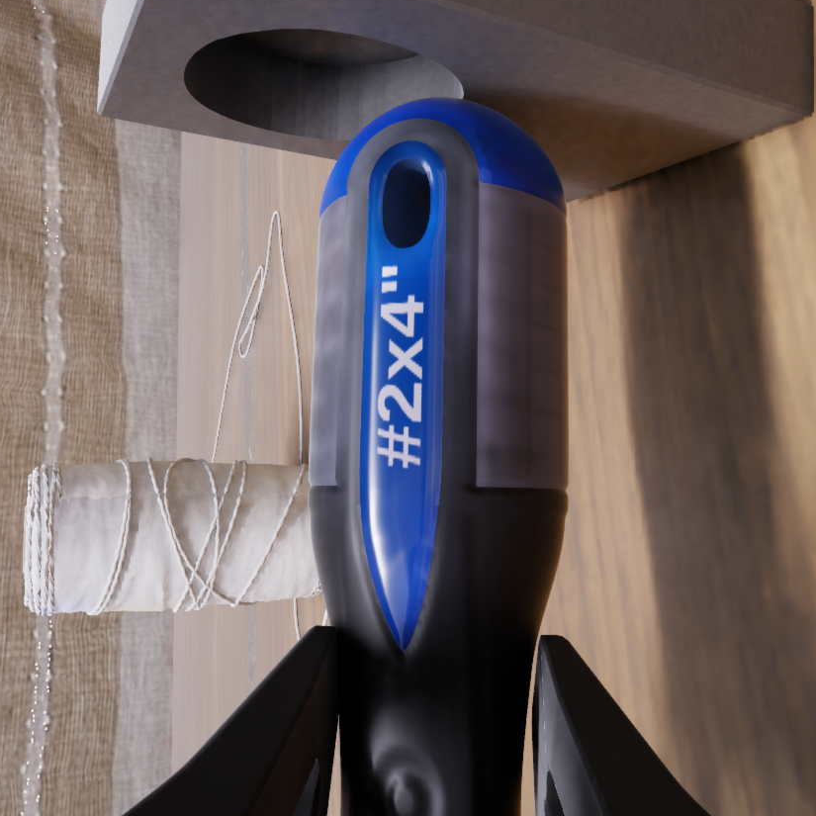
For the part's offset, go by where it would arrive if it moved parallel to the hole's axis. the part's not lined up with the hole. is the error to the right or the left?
to the right
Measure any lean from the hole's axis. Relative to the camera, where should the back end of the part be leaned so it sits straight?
Away from the camera
